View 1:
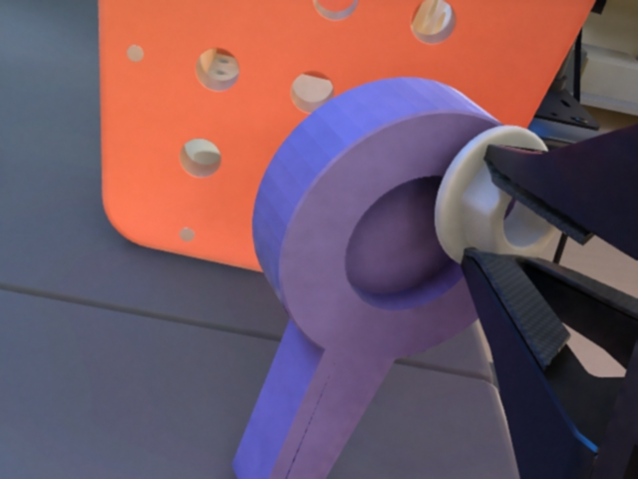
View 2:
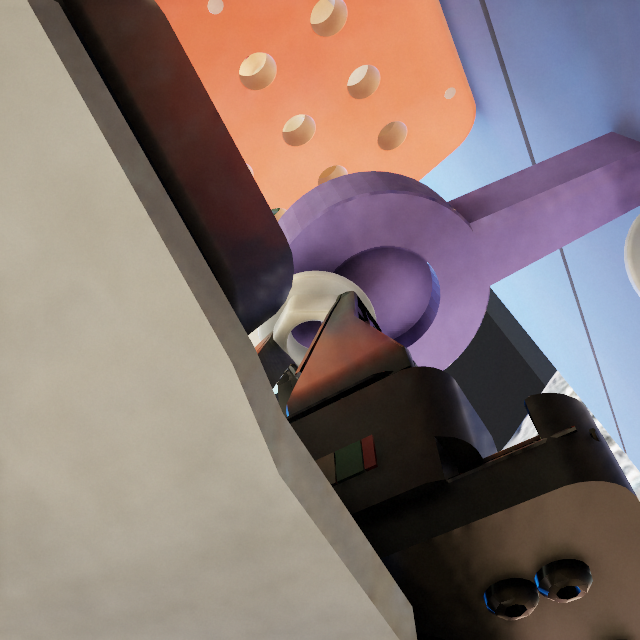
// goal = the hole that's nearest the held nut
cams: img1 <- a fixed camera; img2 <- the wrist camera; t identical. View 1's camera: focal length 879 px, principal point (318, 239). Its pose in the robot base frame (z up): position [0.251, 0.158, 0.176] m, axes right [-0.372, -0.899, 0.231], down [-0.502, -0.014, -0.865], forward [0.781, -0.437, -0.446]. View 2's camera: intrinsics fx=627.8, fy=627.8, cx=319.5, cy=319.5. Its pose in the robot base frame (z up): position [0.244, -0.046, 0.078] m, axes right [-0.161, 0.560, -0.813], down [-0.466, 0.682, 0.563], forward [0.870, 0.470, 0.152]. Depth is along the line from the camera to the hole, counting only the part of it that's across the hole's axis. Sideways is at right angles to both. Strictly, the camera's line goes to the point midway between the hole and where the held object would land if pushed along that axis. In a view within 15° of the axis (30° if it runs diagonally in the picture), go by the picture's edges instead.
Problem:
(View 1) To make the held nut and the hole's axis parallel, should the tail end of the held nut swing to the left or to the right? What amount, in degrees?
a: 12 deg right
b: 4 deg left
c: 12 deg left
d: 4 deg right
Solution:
c
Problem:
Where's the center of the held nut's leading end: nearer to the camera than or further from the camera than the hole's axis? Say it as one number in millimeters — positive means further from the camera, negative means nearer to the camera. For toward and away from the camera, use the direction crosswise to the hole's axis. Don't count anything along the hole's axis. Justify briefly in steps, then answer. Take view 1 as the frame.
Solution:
View 1: leading end at (491, 196), hole at (416, 245)
View 2: leading end at (317, 324), hole at (380, 304)
Let g be the gap along the axis, d the offset away from view 1's camera, and s the offset to the right in view 1
s ≈ 19.9 mm
In view 1 it looks 2.7 mm out along the axis: 0.68 g + 0.73 d - 0.05 s = 2.7
In view 2 it looks -3.6 mm out along the axis: 0.52 g - 0.76 d - 0.4 s = -3.6
Solving: g = 6.7 mm, d = -1.2 mm
Final answer: -1.2
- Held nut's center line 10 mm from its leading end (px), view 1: (522, 210)
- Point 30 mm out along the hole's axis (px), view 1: (481, 319)
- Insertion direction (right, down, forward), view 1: [-0.36, -0.50, 0.78]
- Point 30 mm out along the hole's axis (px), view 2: (410, 358)
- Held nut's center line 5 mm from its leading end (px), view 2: (316, 332)
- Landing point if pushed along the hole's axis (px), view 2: (313, 313)
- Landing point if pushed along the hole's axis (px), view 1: (475, 182)
